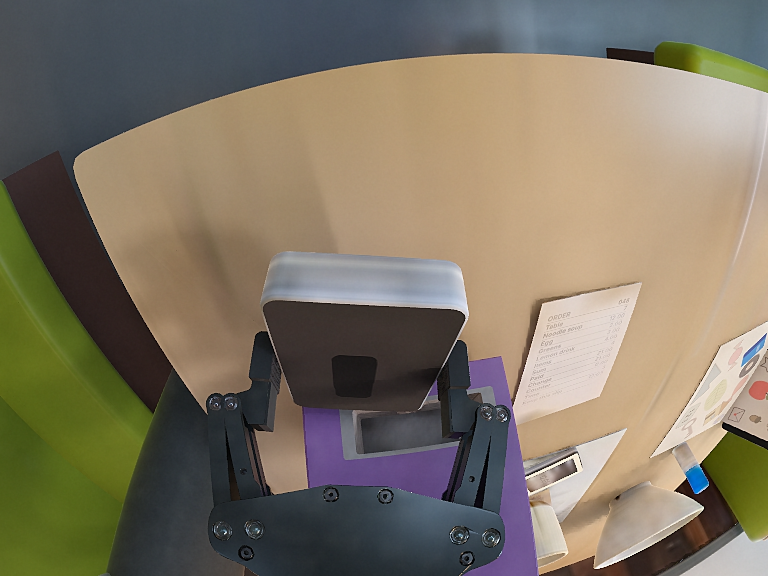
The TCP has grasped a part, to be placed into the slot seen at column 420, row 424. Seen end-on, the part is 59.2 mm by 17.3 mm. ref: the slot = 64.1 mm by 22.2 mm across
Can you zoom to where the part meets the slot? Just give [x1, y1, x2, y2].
[170, 100, 640, 570]
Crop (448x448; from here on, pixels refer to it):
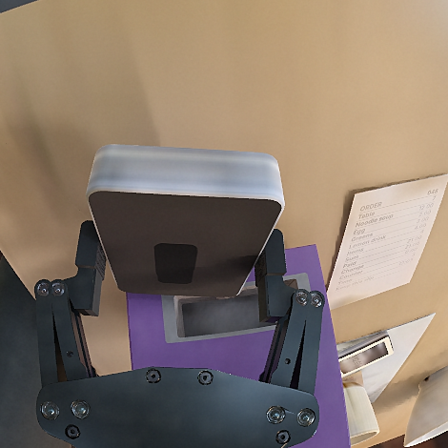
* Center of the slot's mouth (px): (238, 309)
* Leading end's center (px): (178, 280)
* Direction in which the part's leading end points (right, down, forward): [-0.09, 0.61, 0.79]
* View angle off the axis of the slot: 7°
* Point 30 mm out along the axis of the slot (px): (241, 301)
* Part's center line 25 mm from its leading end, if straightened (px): (171, 269)
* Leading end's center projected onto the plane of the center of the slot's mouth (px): (180, 282)

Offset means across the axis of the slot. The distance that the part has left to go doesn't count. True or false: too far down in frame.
False

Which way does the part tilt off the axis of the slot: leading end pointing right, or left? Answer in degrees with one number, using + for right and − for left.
-8

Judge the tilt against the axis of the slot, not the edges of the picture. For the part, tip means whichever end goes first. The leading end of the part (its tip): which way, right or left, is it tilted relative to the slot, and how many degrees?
Left, 8°

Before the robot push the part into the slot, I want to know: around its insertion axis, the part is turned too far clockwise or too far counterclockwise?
Too far clockwise

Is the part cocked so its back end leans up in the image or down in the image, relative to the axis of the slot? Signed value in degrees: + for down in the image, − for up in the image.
-10

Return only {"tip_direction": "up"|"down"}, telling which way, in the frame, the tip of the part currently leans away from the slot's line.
{"tip_direction": "down"}
